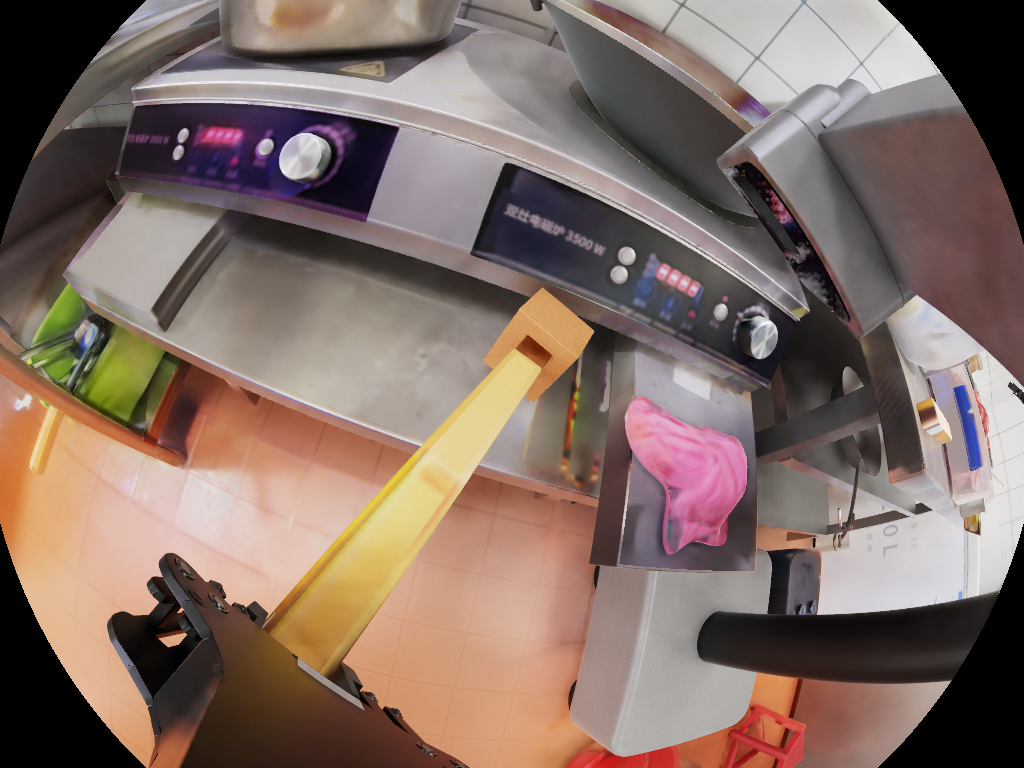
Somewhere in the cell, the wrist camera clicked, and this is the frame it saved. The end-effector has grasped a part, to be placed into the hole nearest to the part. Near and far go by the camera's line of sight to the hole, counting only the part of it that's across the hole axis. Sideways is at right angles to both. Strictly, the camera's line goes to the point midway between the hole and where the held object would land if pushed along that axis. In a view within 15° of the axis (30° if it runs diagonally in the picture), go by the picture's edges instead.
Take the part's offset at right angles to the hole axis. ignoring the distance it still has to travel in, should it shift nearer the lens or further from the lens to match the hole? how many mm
further from the lens, 2 mm

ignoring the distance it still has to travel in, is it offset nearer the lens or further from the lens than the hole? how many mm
nearer the lens, 2 mm

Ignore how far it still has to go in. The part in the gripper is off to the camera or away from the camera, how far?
To the camera, 2 mm.

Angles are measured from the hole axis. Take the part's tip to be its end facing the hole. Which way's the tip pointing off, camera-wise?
Away from the camera.

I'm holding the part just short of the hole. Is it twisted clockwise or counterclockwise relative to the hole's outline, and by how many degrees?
Counterclockwise, 5 degrees.

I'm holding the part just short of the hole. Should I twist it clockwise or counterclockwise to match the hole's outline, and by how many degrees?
Clockwise, 5 degrees.

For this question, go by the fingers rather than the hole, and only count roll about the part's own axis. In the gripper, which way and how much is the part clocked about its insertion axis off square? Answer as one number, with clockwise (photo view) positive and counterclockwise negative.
-13°

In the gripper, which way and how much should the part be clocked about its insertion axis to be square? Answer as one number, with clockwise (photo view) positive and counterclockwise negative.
13°

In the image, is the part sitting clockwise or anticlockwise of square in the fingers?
anticlockwise
